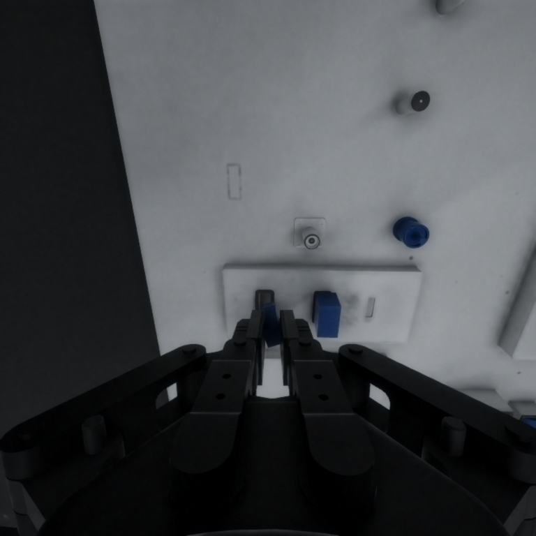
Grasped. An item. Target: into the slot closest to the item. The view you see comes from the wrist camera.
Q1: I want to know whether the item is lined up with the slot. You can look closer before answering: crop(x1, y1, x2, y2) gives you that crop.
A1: crop(230, 260, 330, 360)
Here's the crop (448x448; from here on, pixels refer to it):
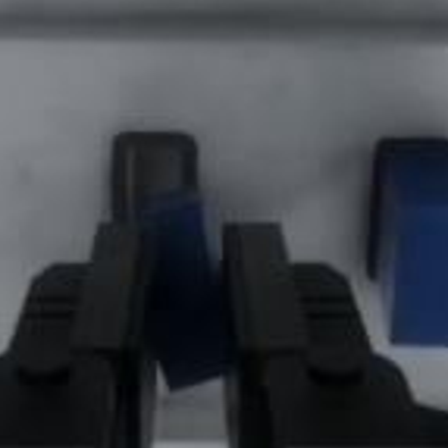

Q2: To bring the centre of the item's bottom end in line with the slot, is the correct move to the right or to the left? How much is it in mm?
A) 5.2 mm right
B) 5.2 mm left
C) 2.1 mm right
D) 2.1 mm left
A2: B

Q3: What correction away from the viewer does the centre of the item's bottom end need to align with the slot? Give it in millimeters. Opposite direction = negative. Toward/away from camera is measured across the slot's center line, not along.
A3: -1.8

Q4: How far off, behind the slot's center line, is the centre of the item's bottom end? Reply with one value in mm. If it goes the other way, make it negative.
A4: 1.8

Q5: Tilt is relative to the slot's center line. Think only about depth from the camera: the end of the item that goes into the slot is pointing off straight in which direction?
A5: Away from the camera

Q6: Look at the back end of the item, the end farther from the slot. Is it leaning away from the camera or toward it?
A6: Toward it

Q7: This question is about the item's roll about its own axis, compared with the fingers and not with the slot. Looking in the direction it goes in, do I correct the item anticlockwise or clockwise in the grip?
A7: clockwise

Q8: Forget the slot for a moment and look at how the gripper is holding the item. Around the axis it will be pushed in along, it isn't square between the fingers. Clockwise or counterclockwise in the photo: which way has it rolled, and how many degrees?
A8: counterclockwise, 18 degrees

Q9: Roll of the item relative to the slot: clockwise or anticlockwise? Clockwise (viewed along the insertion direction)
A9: Anticlockwise

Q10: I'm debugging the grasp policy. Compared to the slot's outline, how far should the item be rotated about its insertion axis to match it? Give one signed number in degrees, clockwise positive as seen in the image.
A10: 19°
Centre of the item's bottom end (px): (190, 252)
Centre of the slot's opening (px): (154, 208)
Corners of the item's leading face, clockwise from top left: (145, 198), (191, 184), (233, 304), (188, 318)
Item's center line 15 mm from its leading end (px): (190, 300)
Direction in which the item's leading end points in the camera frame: [0.01, -0.23, 0.97]
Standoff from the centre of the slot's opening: 7.4 mm
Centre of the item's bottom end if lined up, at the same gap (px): (151, 237)
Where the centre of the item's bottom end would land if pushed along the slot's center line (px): (191, 222)
